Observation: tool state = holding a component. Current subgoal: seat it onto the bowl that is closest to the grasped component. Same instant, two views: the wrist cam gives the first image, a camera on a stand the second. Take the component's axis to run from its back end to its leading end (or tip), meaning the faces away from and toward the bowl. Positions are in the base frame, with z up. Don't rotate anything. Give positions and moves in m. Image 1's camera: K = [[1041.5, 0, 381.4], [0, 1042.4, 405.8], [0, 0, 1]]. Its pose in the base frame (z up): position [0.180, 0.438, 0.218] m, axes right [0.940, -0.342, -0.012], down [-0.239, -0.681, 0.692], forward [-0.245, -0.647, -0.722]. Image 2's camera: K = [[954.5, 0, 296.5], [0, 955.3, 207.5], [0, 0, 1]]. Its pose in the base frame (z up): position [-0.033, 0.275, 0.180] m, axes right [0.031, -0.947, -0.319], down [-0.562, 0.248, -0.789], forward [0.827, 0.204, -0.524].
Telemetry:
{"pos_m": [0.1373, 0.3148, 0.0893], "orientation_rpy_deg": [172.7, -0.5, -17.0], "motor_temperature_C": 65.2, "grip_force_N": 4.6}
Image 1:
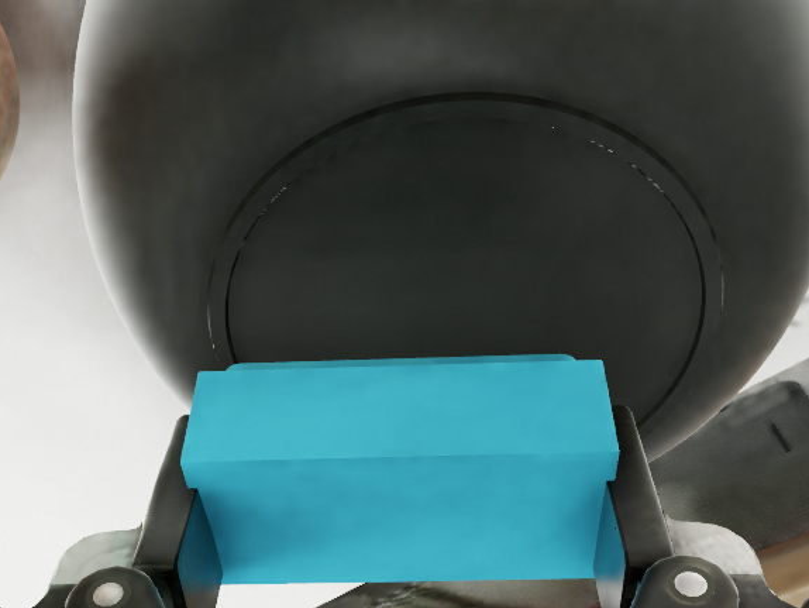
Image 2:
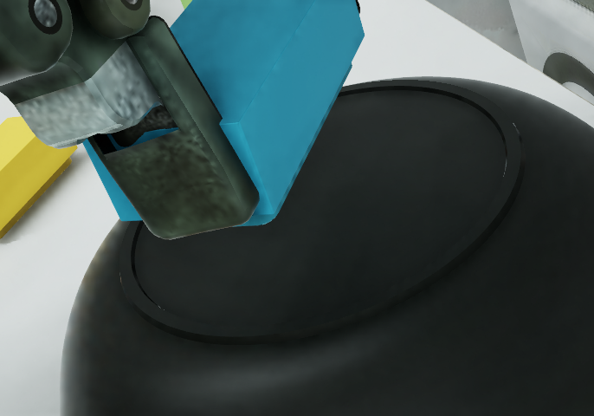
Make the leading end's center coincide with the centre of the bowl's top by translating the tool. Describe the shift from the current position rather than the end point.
[0.0106, -0.0040, -0.0225]

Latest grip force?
4.6 N
